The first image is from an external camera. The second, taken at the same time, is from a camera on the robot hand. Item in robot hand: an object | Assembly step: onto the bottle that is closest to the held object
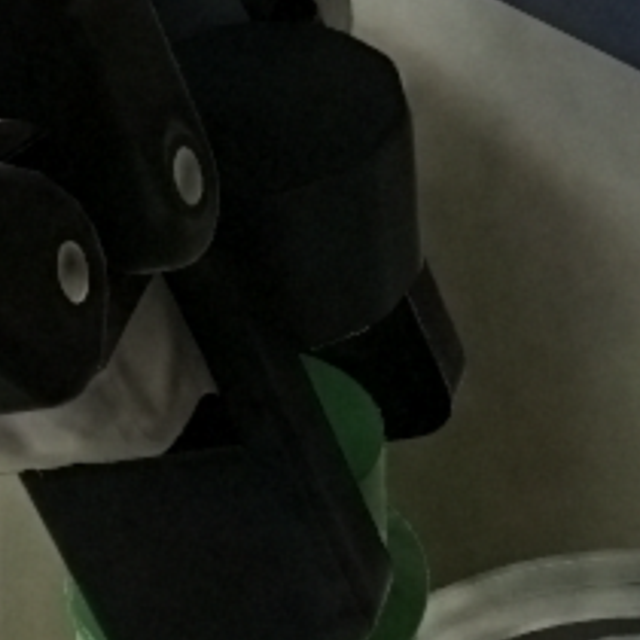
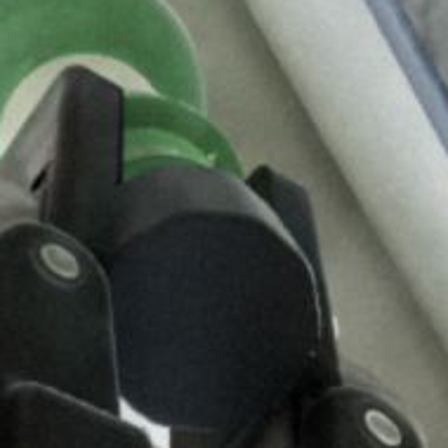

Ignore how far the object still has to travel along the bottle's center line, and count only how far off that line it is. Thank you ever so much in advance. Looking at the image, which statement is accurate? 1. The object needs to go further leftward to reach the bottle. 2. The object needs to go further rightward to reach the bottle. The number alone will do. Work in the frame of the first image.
1
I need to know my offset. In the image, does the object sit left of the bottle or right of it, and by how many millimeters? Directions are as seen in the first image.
Right of it, 1.2 mm
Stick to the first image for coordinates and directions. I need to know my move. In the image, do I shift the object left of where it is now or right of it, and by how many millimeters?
Left of it, 1.2 mm
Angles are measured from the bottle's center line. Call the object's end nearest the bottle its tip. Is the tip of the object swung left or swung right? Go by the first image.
It's swung right.
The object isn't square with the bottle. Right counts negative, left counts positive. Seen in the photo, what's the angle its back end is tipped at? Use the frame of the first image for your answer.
6°
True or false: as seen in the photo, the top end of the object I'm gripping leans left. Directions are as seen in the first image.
True
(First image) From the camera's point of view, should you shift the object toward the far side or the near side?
The near side
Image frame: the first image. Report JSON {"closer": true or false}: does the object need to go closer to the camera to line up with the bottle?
{"closer": true}
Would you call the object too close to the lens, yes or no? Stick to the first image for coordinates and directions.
No
